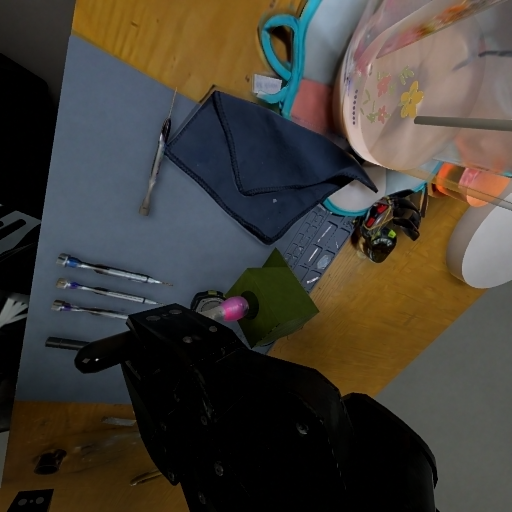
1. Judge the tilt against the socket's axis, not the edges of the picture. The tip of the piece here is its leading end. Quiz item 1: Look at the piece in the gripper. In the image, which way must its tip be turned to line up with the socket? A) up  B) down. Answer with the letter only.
B
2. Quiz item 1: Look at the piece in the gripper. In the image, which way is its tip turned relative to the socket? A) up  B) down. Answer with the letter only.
A
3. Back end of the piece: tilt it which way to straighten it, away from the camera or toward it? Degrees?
Away from the camera, 7°
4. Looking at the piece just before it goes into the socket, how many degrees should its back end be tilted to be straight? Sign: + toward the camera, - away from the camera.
-7°
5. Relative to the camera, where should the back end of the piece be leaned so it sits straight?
Away from the camera
